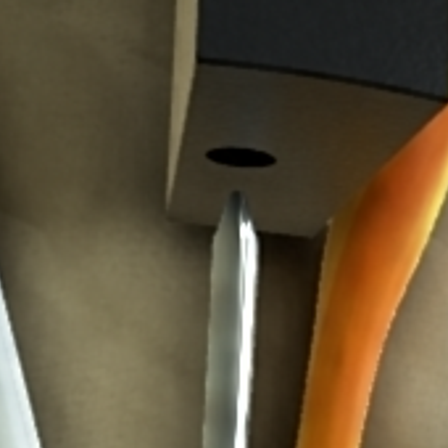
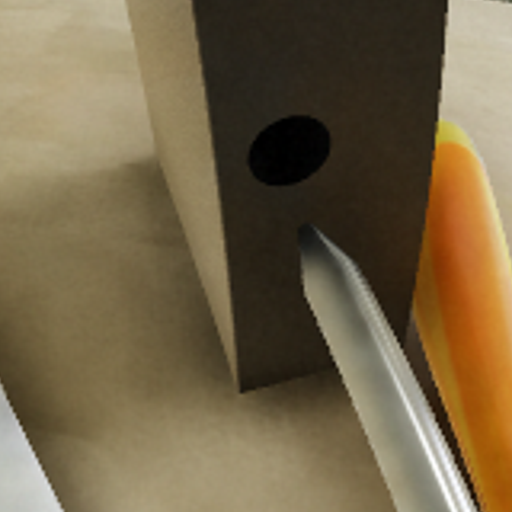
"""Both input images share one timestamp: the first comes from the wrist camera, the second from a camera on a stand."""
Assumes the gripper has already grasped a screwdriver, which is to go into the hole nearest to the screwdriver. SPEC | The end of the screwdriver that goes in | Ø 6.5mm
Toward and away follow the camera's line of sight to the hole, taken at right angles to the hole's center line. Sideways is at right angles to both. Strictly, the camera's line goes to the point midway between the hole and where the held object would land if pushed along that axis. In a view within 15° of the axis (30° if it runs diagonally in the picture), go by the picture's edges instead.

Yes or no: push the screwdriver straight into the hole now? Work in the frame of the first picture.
No. Move the screwdriver 9.5 mm toward the viewer. Then push it straight in.
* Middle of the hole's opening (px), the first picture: [240, 157]
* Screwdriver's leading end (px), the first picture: [237, 192]
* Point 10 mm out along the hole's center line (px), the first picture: [237, 224]
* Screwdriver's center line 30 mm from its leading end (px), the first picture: [229, 387]
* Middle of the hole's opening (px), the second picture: [290, 151]
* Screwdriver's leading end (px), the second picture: [305, 229]
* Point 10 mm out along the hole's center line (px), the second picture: [324, 214]
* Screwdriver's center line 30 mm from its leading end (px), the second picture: [415, 457]
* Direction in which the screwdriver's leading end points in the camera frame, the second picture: [-0.15, -0.72, 0.67]
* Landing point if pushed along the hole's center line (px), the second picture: [298, 214]
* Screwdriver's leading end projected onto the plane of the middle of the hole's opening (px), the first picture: [238, 176]
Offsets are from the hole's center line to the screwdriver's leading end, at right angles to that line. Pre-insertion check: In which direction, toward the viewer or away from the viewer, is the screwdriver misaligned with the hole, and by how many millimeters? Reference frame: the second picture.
Away from the viewer, 9.2 mm
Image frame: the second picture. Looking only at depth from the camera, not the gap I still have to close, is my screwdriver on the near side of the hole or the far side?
It's on the far side.
